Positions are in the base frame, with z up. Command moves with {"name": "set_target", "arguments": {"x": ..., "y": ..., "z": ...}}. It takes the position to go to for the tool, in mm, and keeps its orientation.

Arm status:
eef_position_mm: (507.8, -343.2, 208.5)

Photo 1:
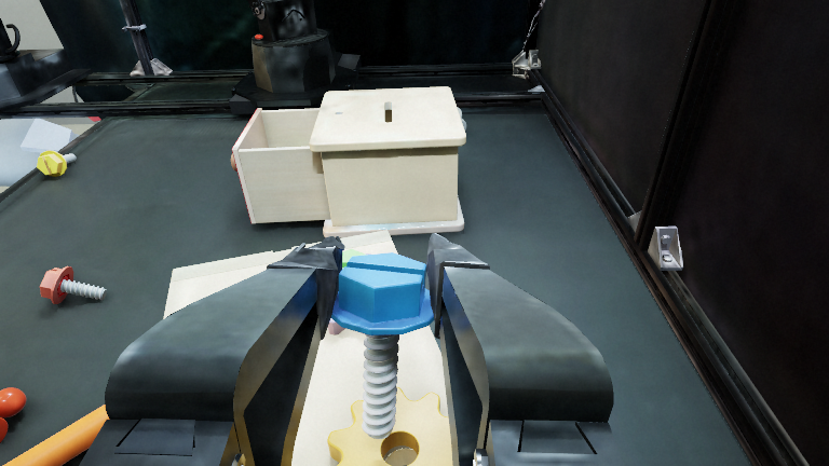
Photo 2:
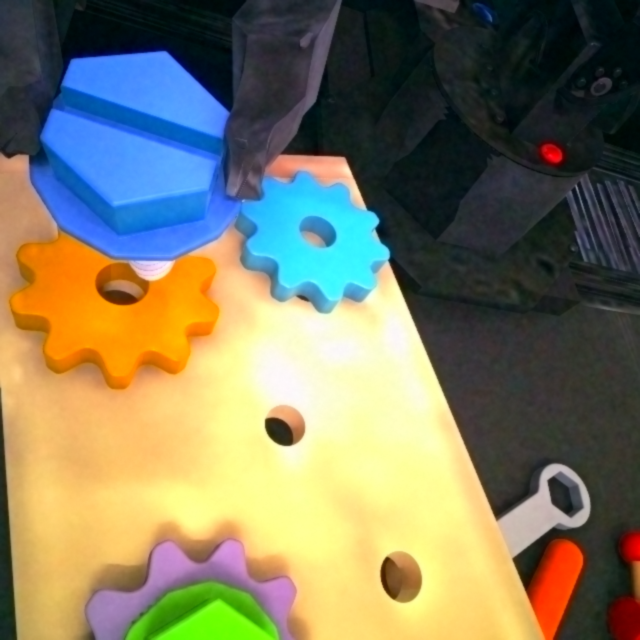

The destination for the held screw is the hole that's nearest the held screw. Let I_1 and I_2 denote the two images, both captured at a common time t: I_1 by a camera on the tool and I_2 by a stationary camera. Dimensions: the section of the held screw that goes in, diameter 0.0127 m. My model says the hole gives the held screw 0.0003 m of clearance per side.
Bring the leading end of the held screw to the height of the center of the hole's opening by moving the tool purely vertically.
{"name": "set_target", "arguments": {"x": 507.8, "y": -343.2, "z": 195.8}}
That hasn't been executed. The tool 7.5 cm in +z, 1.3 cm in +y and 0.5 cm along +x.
{"name": "set_target", "arguments": {"x": 512.8, "y": -330.2, "z": 283.5}}
